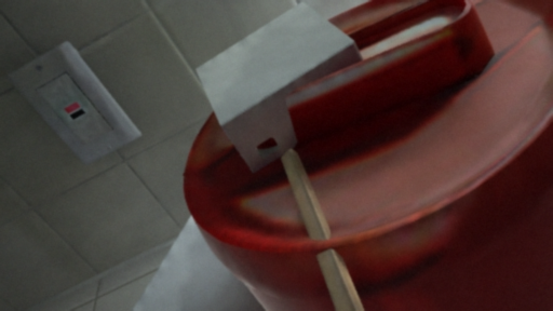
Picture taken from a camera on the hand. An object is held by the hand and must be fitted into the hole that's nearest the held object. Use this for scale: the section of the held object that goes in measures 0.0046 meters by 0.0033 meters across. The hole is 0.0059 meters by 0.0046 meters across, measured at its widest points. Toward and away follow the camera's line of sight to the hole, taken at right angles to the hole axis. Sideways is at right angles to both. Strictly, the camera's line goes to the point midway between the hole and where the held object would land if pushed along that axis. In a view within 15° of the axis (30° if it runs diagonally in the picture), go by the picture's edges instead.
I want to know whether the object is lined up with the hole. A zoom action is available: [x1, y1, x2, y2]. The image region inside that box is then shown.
[230, 110, 340, 220]
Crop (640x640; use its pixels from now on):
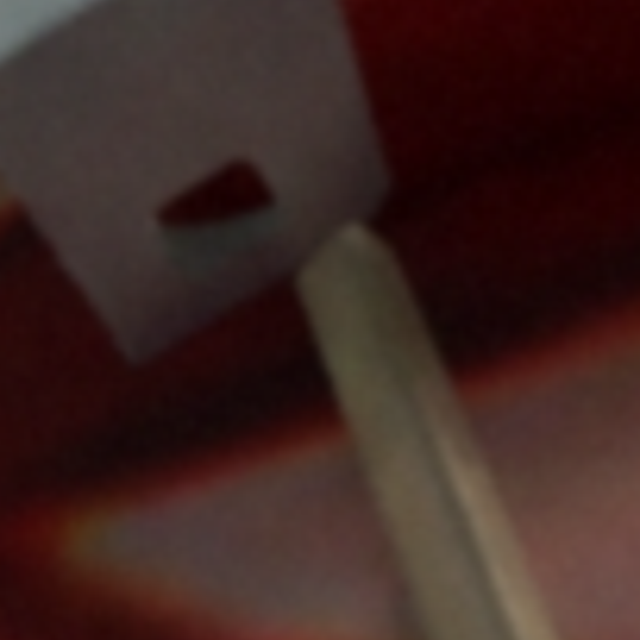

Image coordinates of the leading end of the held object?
(344, 268)

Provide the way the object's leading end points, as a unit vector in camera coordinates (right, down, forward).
[-0.18, -0.49, 0.85]

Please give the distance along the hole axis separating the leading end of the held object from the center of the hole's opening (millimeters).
3.2 mm

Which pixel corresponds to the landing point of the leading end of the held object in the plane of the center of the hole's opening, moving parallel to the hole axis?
(326, 239)

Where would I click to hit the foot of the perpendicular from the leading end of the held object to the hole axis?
(233, 247)

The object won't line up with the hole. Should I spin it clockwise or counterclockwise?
Spin it 17° clockwise.

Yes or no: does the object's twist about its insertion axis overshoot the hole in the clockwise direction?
No

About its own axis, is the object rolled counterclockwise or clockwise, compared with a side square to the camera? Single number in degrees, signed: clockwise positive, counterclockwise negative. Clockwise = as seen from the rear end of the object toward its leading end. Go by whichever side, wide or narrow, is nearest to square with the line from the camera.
-26

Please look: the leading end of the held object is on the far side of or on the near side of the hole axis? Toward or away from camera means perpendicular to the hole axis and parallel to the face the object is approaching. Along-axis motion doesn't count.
Far side

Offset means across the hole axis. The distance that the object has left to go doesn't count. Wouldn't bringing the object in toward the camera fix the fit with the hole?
Yes

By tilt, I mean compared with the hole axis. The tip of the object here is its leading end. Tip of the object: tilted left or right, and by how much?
Right by 5°

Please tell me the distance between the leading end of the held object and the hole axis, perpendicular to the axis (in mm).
5.9 mm
